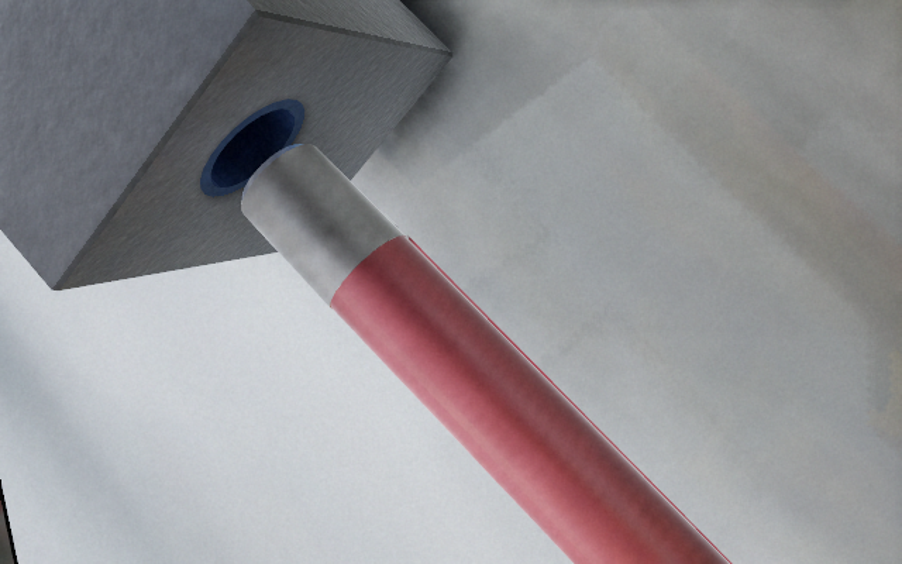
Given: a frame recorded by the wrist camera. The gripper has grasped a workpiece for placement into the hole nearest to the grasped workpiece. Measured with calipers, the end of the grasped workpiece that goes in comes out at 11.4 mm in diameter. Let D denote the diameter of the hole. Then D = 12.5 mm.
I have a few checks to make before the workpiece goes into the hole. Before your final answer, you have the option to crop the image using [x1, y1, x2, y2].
[20, 0, 500, 480]
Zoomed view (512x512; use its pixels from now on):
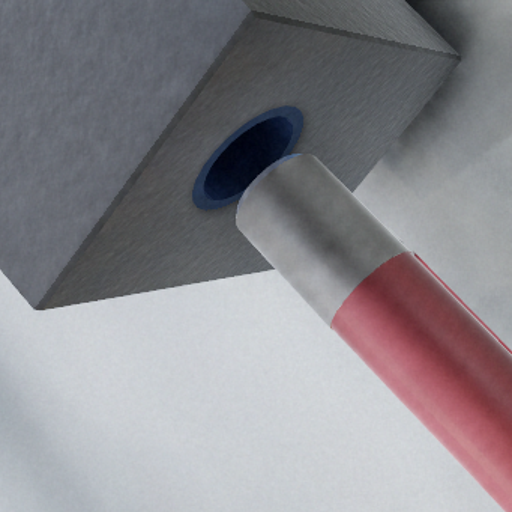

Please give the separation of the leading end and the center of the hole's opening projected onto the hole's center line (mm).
5.2 mm

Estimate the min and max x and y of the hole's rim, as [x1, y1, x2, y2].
[203, 116, 293, 200]

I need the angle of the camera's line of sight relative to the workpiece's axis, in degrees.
69 degrees

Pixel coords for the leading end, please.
(270, 186)

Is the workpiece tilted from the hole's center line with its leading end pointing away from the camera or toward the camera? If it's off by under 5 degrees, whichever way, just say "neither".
neither

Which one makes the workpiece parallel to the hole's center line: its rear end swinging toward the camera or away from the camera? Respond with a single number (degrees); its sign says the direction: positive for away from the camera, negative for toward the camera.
0

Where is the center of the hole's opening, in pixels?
(249, 159)

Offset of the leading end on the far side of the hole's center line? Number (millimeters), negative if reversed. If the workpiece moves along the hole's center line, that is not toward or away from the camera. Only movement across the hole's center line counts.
-3.0

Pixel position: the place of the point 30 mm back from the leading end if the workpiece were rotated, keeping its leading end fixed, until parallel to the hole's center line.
(461, 391)

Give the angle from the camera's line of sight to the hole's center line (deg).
67 degrees

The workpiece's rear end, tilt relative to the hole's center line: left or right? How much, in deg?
Right, 1 degree

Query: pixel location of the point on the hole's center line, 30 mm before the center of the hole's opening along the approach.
(432, 355)

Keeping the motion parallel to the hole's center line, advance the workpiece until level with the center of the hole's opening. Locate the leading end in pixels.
(239, 152)

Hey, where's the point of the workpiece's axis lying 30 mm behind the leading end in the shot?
(465, 387)

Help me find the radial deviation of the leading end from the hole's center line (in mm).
3.0 mm
